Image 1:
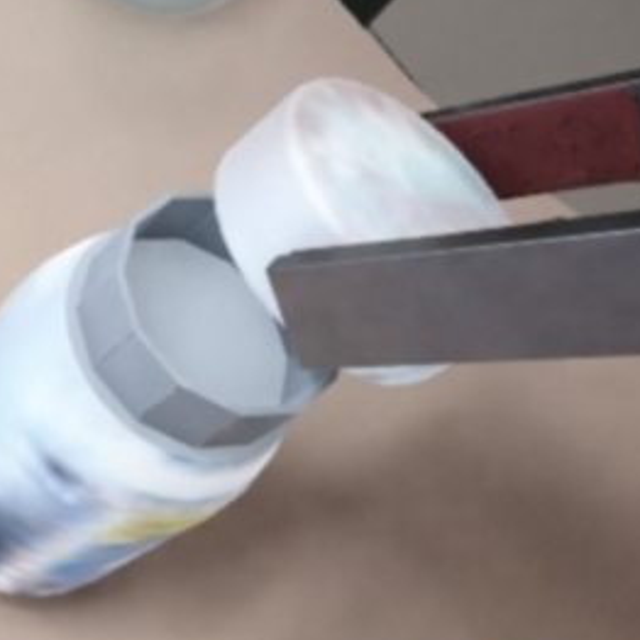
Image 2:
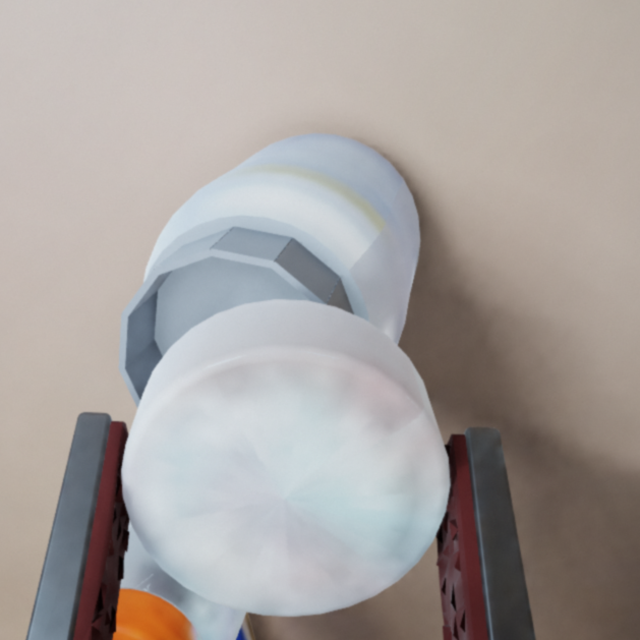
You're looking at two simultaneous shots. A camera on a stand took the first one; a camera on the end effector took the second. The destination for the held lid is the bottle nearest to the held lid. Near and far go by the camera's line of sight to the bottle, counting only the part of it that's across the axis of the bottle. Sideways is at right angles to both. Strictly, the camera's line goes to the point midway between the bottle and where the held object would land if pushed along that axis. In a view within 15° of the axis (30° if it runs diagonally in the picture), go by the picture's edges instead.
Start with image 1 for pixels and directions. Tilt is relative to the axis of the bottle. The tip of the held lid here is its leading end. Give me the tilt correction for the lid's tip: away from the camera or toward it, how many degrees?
Away from the camera, 12°

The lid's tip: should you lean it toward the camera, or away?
away

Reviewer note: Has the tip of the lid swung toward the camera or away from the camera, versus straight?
The tip has swung 12° toward the camera.

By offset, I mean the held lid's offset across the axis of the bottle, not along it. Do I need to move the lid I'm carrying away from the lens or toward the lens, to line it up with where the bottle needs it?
I need to move it toward the lens.

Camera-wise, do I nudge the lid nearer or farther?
nearer

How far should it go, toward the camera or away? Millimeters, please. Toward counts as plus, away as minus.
+14 mm
